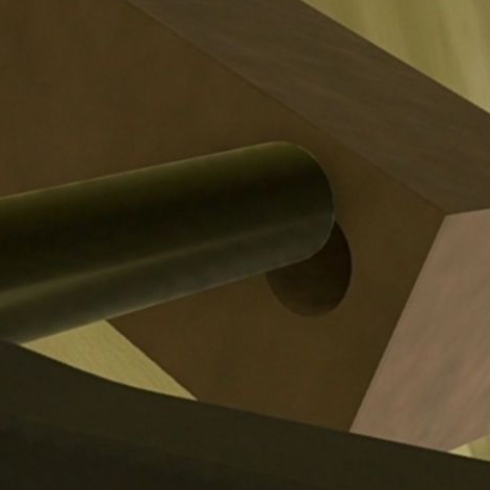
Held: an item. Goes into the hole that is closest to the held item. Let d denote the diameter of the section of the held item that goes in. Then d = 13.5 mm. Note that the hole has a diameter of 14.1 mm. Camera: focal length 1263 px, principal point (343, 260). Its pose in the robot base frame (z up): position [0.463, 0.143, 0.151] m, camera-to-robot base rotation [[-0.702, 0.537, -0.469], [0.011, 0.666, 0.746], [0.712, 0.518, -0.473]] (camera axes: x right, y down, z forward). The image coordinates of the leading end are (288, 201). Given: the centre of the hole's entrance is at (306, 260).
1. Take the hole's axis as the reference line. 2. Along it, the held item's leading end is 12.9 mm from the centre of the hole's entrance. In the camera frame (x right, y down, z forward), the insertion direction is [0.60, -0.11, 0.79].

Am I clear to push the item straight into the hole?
No. Swing the item's tail end 6 deg up in the image, pivoting on its leading end. Move the item 7.2 mm down in the image and 9.4 mm farther from the camera. Then push it straight in.

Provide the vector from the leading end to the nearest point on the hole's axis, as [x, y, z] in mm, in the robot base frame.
[6.0, 9.8, -3.2]

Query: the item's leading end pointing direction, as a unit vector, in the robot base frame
[-0.89, 0.46, -0.07]

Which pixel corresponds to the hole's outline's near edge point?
(351, 254)

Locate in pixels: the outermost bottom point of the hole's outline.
(314, 317)

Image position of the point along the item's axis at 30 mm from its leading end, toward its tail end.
(90, 256)

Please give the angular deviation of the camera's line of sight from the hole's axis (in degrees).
40 deg

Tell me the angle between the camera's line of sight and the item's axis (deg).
39 deg

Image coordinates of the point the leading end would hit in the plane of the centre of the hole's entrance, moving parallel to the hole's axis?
(357, 193)

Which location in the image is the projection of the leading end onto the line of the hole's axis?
(236, 273)

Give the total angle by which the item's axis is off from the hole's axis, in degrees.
6 deg
